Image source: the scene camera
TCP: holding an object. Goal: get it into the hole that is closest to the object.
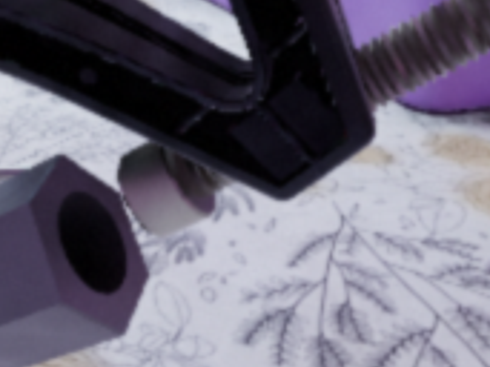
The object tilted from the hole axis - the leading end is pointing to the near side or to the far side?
Near side
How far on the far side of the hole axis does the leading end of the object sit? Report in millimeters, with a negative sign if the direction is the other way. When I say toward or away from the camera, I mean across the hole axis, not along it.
3.6
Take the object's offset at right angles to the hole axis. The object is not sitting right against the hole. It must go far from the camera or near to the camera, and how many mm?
Near to the camera, by 3.6 mm.
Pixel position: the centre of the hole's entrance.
(93, 241)
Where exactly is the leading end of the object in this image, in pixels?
(143, 197)
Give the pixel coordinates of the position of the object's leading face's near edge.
(123, 204)
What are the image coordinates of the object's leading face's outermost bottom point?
(164, 239)
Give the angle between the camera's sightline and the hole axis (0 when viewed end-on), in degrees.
57°
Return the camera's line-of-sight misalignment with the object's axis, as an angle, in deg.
65°
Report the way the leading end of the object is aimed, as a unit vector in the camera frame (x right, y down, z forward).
[-0.77, 0.43, 0.47]
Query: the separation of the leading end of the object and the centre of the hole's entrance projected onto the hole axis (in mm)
8.2 mm
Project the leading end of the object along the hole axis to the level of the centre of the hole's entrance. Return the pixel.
(97, 217)
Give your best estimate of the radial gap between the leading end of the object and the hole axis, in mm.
4.7 mm
